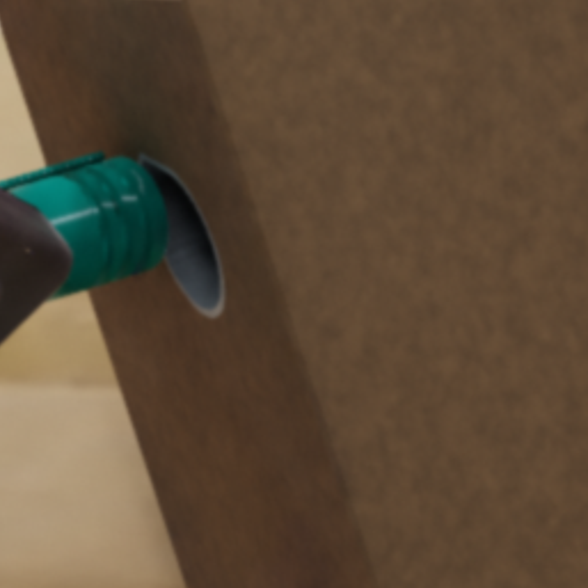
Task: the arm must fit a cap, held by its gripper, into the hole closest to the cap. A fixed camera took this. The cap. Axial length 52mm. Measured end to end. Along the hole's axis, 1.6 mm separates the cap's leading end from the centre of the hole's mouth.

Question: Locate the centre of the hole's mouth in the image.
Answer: [180, 232]
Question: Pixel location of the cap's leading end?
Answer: [133, 206]
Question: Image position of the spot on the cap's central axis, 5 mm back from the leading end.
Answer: [93, 219]
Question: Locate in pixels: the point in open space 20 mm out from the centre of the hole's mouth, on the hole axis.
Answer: [4, 302]
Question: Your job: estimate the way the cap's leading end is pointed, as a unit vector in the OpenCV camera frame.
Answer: [0.84, -0.27, 0.47]
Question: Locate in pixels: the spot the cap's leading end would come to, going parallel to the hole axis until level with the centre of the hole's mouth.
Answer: [146, 201]
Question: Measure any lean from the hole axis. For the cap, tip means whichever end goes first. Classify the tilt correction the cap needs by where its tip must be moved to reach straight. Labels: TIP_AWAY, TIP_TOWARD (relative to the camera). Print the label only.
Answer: TIP_TOWARD
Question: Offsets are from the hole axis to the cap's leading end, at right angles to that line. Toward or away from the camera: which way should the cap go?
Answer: Toward the camera
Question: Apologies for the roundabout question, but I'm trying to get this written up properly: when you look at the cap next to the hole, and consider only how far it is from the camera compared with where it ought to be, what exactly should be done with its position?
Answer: Move it closer to the camera
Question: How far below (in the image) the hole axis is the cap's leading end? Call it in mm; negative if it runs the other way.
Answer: -4.2
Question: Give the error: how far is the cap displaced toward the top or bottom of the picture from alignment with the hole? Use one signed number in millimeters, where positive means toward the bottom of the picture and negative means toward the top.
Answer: -4.2 mm
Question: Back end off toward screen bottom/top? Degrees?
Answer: Toward screen top, 3°
